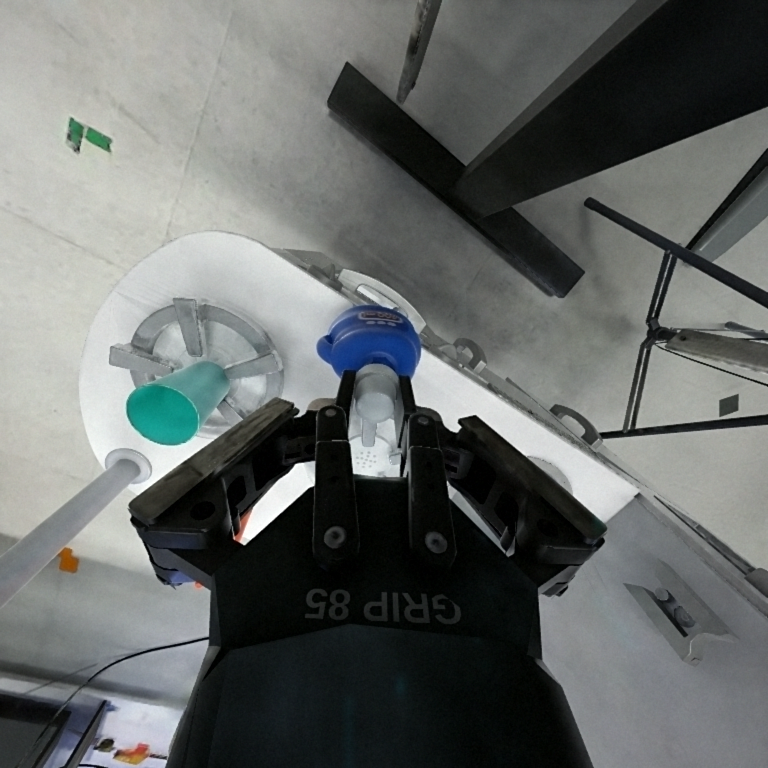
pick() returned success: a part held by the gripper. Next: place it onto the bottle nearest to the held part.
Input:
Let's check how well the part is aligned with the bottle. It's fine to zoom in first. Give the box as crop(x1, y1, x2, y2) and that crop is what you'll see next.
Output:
crop(340, 340, 440, 440)
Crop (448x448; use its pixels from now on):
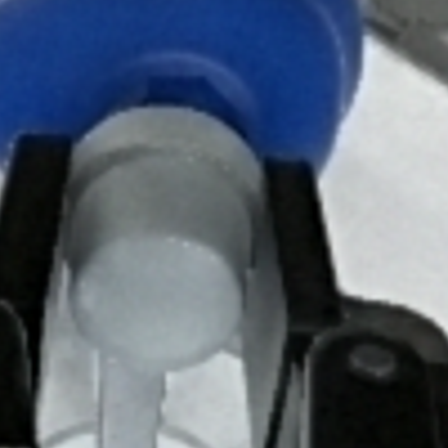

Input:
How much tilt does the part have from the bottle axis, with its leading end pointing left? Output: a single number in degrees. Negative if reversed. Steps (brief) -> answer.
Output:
Leading end at (163, 193)
20 mm back along its center line: (156, 288)
If it were straight, that would be at (168, 262)
The difference has a component of 14.3 px left
At about 9.06 px/mm, that's 14.3 / 9.06 = 1.6 mm
Its back end leans asin(1.6 / 20) = 5° that way, so its leading end points right
=> -5

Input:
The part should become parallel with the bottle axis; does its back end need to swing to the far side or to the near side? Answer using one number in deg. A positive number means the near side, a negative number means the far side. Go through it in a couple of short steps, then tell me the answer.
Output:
If it were straight, the part would be seen about 22° from end-on
It's seen about 32° from end-on
Its back end leans 32 - 22 = 10° to the far side, so its leading end points to the near side
=> 10
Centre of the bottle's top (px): (175, 164)
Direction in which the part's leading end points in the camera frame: [0.02, -0.53, 0.85]
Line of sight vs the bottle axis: 21 deg
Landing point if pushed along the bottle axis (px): (161, 166)
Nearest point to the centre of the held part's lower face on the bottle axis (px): (178, 190)
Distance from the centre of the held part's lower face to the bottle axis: 1.9 mm
